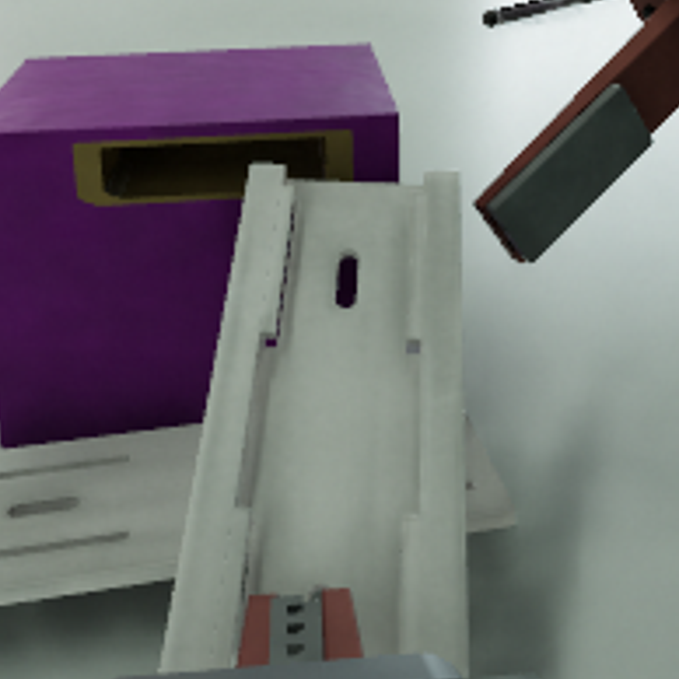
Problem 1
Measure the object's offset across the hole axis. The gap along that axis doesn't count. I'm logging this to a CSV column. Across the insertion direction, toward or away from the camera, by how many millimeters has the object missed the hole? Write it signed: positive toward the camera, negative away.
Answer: -1.8
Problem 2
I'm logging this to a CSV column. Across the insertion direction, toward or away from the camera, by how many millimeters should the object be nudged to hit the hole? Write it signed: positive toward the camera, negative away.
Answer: 1.8
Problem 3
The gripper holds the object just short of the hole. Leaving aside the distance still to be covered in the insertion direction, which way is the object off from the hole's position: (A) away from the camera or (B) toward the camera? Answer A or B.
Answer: A
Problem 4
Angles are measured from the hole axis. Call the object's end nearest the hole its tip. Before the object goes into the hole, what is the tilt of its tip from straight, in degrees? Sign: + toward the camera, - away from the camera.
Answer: +27°
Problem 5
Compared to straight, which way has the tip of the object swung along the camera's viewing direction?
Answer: Toward the camera
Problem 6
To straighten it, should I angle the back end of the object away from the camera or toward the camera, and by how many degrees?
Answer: Toward the camera, 27 degrees
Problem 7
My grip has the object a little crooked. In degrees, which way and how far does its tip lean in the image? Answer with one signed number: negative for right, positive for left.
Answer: -8°
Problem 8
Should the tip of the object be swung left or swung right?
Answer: It should be swung left.
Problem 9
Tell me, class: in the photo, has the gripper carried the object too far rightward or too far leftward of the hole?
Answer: It has carried it too far rightward.
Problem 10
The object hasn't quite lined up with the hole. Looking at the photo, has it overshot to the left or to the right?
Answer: It has overshot to the right.
